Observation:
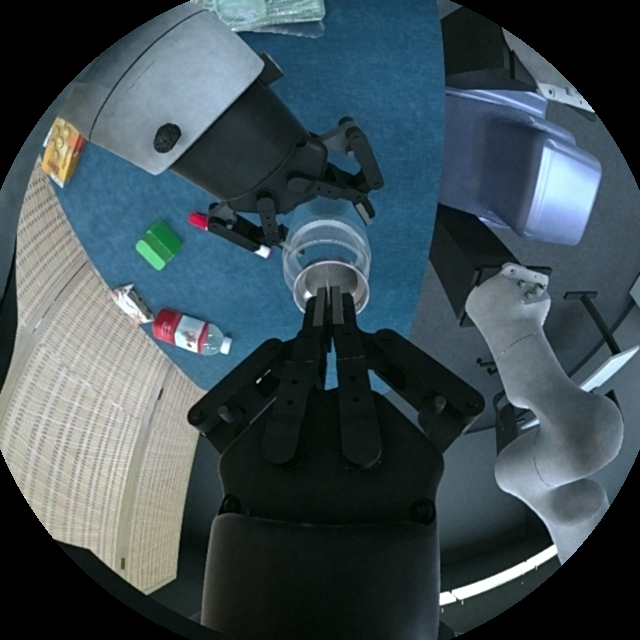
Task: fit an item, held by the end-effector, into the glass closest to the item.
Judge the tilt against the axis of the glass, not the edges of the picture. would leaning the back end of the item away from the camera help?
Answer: yes
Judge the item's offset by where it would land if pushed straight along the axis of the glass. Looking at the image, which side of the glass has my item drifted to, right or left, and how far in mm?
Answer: Right, 4 mm
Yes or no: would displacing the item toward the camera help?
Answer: Yes
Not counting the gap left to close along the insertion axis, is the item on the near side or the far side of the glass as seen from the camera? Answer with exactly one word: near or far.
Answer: far
